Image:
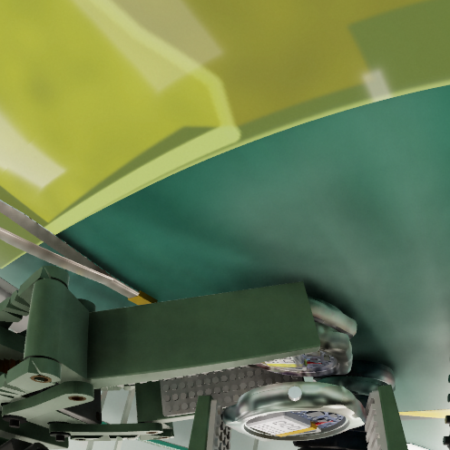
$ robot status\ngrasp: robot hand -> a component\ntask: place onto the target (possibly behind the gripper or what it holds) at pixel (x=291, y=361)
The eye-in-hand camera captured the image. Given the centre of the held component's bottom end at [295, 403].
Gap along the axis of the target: 17 mm
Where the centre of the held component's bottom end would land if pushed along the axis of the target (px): [301, 359]
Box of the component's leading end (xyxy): [237, 379, 354, 420]
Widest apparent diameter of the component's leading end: 118 px
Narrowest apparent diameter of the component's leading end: 41 px
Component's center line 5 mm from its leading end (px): [296, 415]

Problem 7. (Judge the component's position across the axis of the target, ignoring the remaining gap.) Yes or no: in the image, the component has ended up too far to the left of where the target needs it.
No

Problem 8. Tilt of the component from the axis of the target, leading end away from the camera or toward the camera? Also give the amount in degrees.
9° away

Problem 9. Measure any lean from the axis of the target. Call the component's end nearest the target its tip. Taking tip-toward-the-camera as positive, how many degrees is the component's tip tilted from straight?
-9 degrees

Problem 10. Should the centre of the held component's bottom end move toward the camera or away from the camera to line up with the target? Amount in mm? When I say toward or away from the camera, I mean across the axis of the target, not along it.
5 mm away
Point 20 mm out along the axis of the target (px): [284, 410]
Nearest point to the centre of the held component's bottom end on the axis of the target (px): [285, 404]
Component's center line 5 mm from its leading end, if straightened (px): [294, 416]

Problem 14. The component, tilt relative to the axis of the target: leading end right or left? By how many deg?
9° left

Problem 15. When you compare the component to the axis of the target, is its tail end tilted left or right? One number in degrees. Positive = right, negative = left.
9
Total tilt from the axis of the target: 13°
